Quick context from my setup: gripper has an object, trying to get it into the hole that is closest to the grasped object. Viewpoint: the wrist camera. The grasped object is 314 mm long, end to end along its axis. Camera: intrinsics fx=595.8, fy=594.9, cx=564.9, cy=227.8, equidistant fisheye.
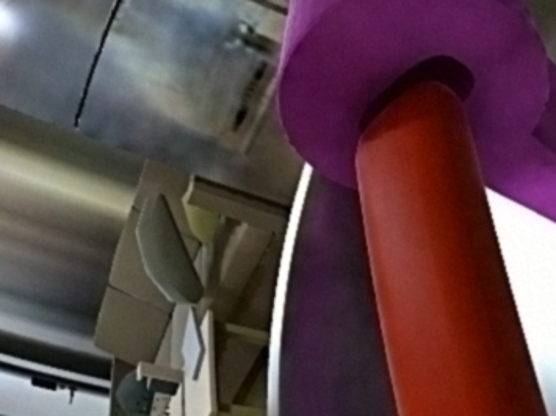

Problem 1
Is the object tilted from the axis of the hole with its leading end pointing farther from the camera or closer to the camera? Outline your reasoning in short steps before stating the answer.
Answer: If it were straight, the object would be seen about 40° from end-on
It's seen about 42° from end-on
Its tail end leans 42 - 40 = 2° farther from the camera, so its leading end points closer to the camera
Final answer: closer
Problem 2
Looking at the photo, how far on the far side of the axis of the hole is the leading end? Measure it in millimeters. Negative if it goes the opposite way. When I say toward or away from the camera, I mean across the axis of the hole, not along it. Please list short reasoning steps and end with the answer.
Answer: Leading end at (404,107), hole at (415,104)
Gap along the axis ≈ 0.6 mm
Pushed straight in, it lands at (403,104)
Its miss has a component of 1.2 px closer to the camera
Scale that way ≈ 5.44 px/mm
Offset = 1.2 / 5.44 = 0.2 mm
Final answer: -0.2
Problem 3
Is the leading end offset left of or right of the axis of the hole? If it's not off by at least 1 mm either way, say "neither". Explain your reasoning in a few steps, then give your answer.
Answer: Leading end at (404,107), hole at (415,104)
Gap along the axis ≈ 0.6 mm
Pushed straight in, it lands at (403,104)
Its miss has a component of 11.9 px left
Scale that way ≈ 7.15 px/mm
Offset = 11.9 / 7.15 = 1.7 mm
Final answer: left
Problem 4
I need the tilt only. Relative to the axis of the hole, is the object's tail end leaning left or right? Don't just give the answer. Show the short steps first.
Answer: Leading end at (404,107)
30 mm back along its center line: (441,293)
If it were straight, that would be at (430,291)
The difference has a component of 10.1 px right
At about 9.28 px/mm, that's 10.1 / 9.28 = 1.1 mm
Its tail end leans asin(1.1 / 30) = 2° that way, so its leading end points left
Final answer: right
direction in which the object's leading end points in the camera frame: [-0.30, -0.79, 0.54]
